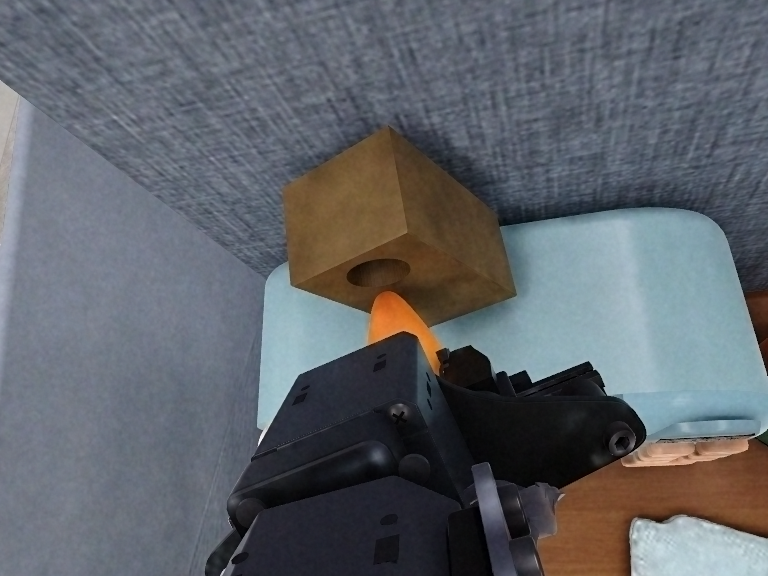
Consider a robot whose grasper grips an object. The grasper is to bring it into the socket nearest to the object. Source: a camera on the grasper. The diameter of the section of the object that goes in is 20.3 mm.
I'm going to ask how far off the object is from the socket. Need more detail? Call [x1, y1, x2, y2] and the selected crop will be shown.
[330, 230, 450, 350]
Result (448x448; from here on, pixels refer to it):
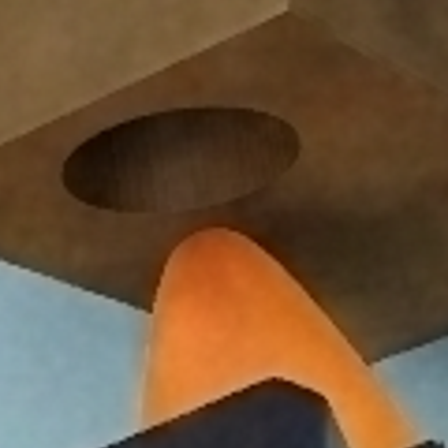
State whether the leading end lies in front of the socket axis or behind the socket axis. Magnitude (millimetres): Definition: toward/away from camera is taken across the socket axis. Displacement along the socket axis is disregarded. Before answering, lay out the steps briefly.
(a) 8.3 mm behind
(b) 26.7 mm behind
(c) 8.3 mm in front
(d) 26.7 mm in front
Leading end at x=202, y=233, socket at x=181, y=162
Gap along the axis ≈ 3.6 mm
Pushed straight in, it lands at x=197, y=198
Its miss has a component of 37.4 px away from the viewer
Scale that way ≈ 4.49 px/mm
Offset = 37.4 / 4.49 = 8.3 mm
Final answer: a
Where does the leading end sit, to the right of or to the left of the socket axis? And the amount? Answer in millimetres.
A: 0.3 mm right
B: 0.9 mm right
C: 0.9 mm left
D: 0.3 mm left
B
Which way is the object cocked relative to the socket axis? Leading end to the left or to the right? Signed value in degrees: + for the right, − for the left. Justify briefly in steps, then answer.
Leading end at x=202, y=233
10 mm back along its center line: x=231, y=331
If it were straight, that would be at x=218, y=334
The difference has a component of 13.7 px to the right
At about 11.08 px/mm, that's 13.7 / 11.08 = 1.2 mm
Its tail end leans asin(1.2 / 10) = 7° that way, so its leading end points to the left
Final answer: -7
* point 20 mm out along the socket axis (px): x=214, y=372
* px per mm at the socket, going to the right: 11.2
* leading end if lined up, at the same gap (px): x=187, y=199
